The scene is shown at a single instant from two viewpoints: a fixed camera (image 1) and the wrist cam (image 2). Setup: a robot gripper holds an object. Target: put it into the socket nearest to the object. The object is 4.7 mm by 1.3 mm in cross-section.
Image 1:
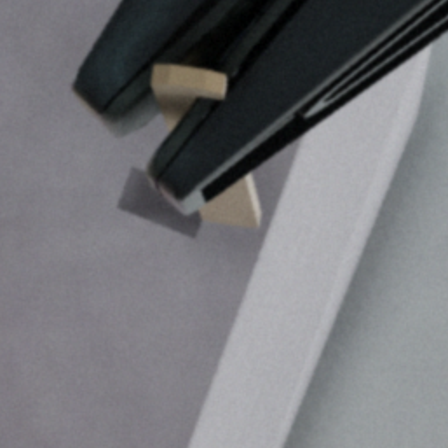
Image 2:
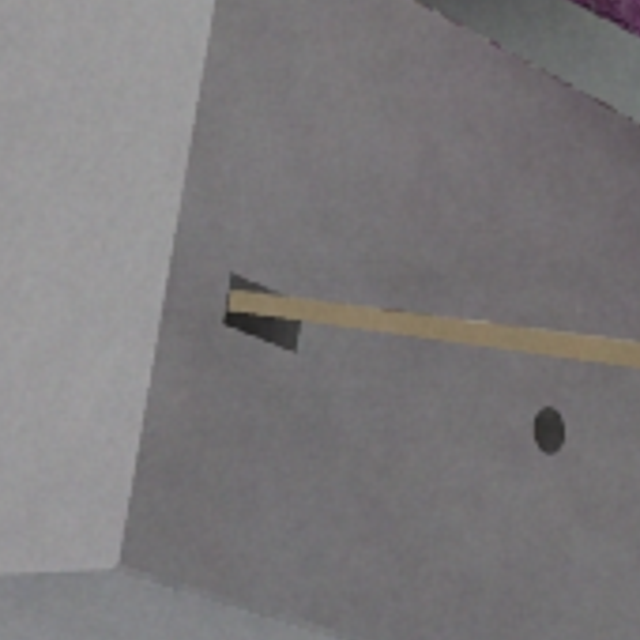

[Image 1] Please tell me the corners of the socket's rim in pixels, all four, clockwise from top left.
(131, 165), (210, 196), (195, 238), (116, 207)

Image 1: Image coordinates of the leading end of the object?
(232, 217)

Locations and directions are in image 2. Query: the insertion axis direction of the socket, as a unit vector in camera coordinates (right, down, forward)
[-0.77, 0.06, 0.64]

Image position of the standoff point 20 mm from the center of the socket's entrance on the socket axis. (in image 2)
(474, 287)

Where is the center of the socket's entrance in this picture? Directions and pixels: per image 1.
(163, 202)

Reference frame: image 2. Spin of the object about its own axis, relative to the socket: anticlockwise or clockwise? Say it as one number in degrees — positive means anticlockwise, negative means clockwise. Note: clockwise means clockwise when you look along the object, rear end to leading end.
+13

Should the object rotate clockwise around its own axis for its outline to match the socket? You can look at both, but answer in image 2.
Yes

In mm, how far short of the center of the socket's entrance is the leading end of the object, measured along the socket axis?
5.7 mm

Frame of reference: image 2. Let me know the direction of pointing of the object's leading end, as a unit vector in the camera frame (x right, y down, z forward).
[-0.66, -0.11, 0.74]

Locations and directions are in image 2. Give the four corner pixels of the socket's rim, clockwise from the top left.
(231, 272), (304, 303), (296, 353), (222, 324)

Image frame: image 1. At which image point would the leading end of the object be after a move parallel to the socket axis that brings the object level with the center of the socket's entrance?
(245, 212)

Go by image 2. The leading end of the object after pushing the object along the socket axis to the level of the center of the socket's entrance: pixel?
(189, 308)

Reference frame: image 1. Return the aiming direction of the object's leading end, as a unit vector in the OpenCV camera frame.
[0.08, 0.12, 0.99]

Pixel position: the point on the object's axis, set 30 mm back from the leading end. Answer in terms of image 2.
(533, 340)

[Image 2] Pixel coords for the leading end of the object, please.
(246, 301)

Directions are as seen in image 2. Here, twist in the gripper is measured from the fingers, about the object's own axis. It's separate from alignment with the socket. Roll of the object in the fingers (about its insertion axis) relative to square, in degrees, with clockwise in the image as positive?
-35°

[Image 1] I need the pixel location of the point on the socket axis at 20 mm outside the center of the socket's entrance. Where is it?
(113, 219)

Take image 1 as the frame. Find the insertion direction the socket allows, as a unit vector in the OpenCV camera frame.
[0.24, -0.04, 0.97]

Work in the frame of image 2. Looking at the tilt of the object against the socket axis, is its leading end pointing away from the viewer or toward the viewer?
Away

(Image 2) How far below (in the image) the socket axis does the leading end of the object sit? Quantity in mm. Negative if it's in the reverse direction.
-1.0

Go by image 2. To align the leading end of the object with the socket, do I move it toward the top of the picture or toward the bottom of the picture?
Down

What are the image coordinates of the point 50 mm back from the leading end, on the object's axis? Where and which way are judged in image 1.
(214, 161)

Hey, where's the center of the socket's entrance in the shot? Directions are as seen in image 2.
(264, 313)

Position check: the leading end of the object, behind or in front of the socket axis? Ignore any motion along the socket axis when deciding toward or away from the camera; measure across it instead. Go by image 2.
In front

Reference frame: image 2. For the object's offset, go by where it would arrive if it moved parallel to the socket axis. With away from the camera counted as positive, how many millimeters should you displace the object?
6.9 mm

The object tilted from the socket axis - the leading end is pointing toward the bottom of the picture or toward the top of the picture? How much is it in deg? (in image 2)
Up, 9°

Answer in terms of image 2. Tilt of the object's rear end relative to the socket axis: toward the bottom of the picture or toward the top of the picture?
Down
